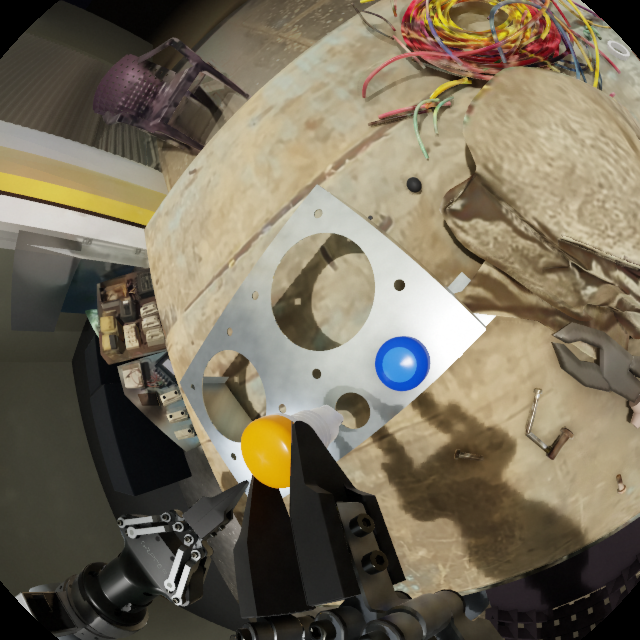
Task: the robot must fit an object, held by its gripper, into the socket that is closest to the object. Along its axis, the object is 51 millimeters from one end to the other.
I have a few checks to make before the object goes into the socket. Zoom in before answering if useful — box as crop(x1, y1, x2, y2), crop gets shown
crop(250, 370, 380, 500)
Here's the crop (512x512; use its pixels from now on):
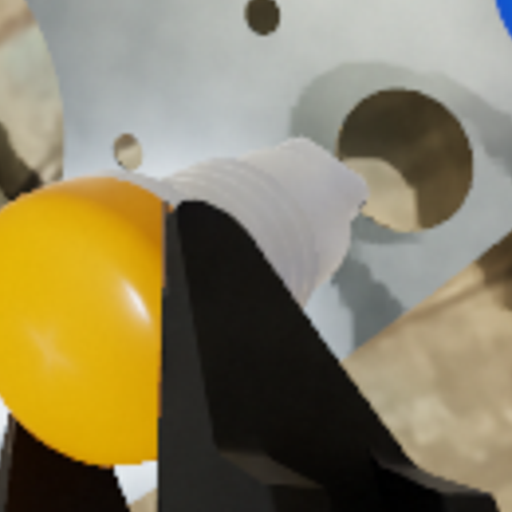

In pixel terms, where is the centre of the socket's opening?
[402, 161]

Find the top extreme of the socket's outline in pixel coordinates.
[403, 88]

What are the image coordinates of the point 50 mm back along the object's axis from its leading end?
[55, 346]

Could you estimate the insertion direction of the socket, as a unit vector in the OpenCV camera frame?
[0.49, 0.04, 0.87]

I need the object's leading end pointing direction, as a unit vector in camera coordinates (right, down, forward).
[0.48, 0.03, 0.88]

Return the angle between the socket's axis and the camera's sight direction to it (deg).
27°

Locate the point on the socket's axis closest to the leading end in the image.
[322, 209]

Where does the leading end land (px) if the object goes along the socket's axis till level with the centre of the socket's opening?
[397, 152]

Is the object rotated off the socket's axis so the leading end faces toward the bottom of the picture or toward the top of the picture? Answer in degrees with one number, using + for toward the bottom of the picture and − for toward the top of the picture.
-1

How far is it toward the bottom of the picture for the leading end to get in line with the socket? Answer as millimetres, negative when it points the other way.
1.2

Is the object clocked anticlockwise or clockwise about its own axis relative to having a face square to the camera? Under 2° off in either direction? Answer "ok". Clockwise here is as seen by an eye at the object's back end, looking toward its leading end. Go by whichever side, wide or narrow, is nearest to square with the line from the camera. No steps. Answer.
Anticlockwise

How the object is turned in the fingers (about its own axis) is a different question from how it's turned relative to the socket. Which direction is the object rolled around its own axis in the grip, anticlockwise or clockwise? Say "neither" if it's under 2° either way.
Anticlockwise
